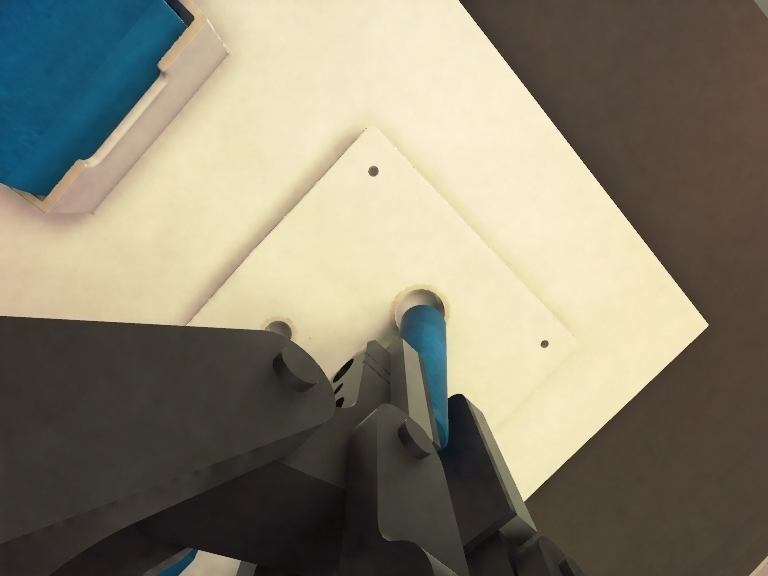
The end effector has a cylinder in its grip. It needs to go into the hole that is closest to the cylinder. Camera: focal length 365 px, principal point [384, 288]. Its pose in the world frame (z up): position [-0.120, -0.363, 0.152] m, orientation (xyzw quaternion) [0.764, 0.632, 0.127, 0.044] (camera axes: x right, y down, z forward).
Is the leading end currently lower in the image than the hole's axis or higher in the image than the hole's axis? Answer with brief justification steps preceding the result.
Leading end at [423, 324], hole at [419, 314]
Gap along the axis ≈ 4.9 mm
Pushed straight in, it lands at [420, 320]
Its miss has a component of 6.3 px down in the image
Scale that way ≈ 2.7 px/mm
Offset = 6.3 / 2.7 = 2.3 mm
Answer: lower
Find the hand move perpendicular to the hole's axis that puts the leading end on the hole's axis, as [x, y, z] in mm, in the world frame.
[-2.3, 0.3, 0.0]
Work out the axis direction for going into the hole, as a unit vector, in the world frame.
[0.00, 0.00, -1.00]
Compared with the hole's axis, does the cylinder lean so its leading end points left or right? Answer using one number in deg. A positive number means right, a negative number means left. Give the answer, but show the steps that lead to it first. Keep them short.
Leading end at [423, 324]
10 mm back along its center line: [421, 340]
If it were straight, that would be at [431, 335]
The difference has a component of 8.7 px left
At about 3.09 px/mm, that's 8.7 / 3.09 = 2.8 mm
Its rear end leans asin(2.8 / 10) = 16° that way, so its leading end points right
Answer: 16
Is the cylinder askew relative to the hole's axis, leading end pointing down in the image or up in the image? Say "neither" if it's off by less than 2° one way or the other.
up
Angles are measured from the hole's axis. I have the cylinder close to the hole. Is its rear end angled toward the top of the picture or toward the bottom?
Bottom
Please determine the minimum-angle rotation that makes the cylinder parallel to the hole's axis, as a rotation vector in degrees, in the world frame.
[-18, -8, 0]
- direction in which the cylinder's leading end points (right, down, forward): [0.15, -0.40, 0.90]
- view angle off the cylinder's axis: 30°
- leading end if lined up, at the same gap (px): [423, 318]
